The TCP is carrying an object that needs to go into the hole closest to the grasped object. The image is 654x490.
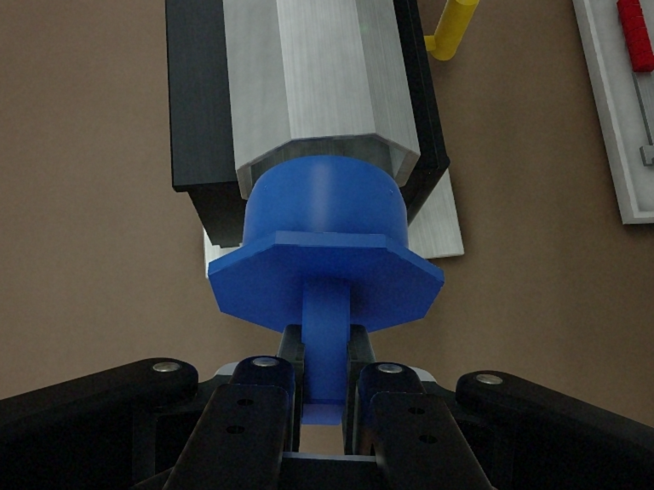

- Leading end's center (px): (326, 199)
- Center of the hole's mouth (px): (327, 178)
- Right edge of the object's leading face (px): (401, 197)
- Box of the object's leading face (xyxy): [251, 153, 401, 235]
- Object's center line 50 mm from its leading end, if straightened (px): (346, 363)
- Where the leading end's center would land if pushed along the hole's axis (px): (322, 167)

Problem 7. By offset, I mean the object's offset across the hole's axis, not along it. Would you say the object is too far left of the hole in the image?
Yes

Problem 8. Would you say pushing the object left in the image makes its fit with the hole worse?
Yes

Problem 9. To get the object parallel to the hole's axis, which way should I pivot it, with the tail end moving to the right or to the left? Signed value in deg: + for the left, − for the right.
-7

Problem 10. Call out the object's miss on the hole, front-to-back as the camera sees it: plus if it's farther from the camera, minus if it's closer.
-9.0 mm

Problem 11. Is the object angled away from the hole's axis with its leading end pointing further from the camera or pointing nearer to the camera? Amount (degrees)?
Further, 12°

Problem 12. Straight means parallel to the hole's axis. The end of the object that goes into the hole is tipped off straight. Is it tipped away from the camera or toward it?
away
